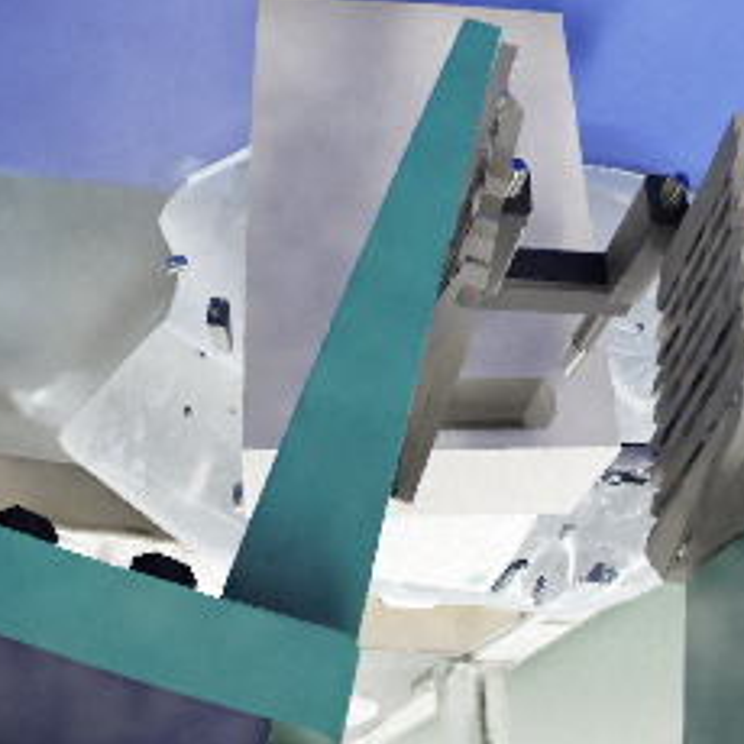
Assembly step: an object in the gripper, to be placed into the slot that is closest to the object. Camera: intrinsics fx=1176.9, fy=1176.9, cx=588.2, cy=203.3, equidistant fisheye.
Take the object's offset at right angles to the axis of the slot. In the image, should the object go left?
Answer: Yes
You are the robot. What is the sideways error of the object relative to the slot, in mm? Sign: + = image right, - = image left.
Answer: +2.5 mm
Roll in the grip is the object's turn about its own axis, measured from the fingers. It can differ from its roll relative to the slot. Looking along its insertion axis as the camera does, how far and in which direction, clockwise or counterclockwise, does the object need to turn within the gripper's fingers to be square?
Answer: It needs to turn 14° clockwise in the fingers.
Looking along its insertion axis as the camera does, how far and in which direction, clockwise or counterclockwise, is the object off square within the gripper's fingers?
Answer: It's 14° counterclockwise off square in the fingers.
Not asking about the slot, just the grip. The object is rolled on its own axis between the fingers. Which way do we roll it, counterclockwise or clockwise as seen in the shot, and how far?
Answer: Clockwise, 14°
